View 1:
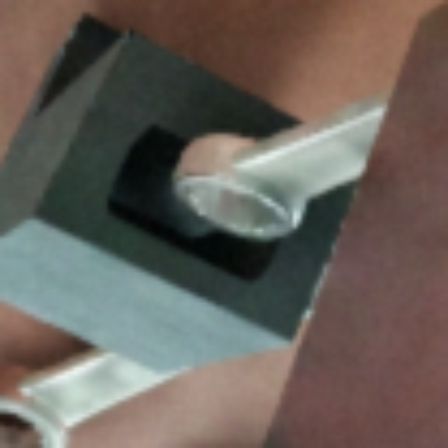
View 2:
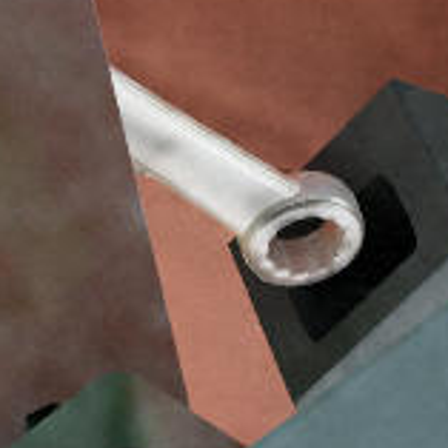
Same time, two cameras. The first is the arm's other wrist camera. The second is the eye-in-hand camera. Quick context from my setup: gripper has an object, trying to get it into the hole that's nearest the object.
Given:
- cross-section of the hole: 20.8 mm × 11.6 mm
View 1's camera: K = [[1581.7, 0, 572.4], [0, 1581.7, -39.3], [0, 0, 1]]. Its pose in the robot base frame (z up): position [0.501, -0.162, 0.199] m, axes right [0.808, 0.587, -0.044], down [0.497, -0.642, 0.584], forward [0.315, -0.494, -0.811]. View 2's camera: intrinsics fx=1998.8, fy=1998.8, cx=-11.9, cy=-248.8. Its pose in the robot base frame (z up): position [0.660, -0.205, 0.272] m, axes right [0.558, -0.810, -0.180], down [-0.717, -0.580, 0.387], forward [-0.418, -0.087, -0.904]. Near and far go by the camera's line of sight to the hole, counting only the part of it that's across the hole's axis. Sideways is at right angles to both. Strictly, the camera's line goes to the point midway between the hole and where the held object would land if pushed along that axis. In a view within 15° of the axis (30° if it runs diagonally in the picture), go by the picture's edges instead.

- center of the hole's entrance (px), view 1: (202, 204)
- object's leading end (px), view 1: (207, 201)
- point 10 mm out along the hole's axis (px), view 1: (229, 190)
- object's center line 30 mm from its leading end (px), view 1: (353, 140)
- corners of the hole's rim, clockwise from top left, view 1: (145, 119), (299, 199), (259, 288), (99, 209)
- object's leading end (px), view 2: (340, 254)
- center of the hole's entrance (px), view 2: (348, 258)
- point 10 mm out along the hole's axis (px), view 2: (289, 242)
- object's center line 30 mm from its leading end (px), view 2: (172, 148)
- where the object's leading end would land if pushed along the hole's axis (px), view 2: (348, 256)
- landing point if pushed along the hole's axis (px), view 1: (204, 203)
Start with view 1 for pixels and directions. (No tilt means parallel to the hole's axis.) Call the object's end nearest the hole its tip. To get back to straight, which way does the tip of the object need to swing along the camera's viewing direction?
Away from the camera
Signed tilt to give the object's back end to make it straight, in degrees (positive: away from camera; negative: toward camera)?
-13°
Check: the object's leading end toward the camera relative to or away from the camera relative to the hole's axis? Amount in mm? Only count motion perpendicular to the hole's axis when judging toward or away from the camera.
away, 0.2 mm
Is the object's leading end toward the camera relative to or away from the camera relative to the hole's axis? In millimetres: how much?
away, 0.2 mm
